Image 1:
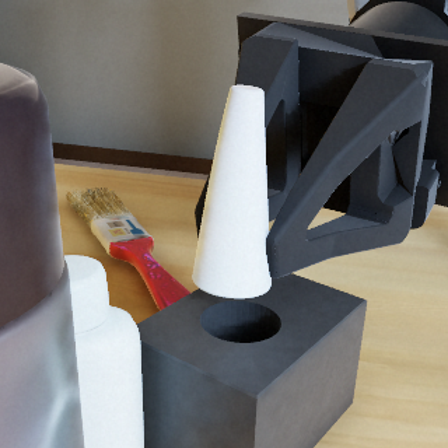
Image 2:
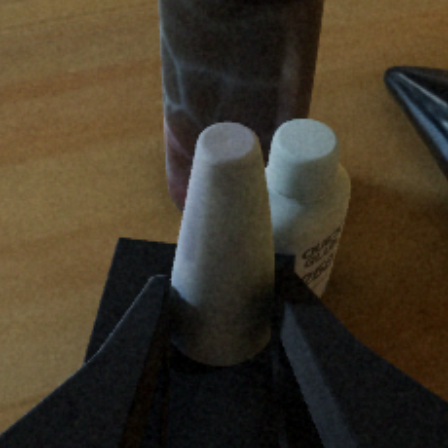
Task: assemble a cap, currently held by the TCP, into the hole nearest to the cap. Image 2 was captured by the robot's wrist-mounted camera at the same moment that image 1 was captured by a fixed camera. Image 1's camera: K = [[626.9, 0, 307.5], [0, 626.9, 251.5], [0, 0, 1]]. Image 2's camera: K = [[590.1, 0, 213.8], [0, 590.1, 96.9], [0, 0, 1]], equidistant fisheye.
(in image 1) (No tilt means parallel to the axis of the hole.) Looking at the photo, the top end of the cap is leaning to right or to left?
right
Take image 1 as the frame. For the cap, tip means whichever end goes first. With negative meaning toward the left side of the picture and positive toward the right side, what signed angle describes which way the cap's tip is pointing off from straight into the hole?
-2°
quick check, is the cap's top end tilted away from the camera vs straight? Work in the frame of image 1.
yes
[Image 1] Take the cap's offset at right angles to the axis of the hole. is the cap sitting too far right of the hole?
no
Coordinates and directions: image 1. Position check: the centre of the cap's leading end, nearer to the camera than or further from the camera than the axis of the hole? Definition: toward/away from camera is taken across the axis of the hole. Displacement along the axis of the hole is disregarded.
further
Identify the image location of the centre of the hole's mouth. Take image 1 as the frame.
(240, 320)
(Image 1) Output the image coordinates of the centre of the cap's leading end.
(231, 282)
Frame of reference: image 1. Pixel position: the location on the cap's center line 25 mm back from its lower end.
(238, 202)
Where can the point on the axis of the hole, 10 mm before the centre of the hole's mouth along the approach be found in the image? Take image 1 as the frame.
(242, 291)
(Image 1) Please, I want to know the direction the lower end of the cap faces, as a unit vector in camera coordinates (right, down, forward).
[-0.12, 0.93, 0.36]
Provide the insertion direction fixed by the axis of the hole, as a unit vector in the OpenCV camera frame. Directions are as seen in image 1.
[-0.08, 0.90, 0.43]
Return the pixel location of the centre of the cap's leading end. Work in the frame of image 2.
(219, 320)
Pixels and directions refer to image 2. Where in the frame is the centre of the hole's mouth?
(195, 331)
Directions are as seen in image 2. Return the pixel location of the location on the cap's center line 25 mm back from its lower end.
(222, 260)
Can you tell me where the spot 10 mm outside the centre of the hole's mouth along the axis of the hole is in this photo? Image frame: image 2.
(195, 308)
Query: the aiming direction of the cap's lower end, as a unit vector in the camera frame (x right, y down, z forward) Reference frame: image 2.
[-0.02, 0.74, 0.67]
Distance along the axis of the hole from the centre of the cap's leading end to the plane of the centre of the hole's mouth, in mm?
9.8 mm
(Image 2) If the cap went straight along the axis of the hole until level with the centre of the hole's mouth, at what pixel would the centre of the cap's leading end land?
(218, 342)
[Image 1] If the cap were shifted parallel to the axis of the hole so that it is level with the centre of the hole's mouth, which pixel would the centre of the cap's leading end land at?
(230, 311)
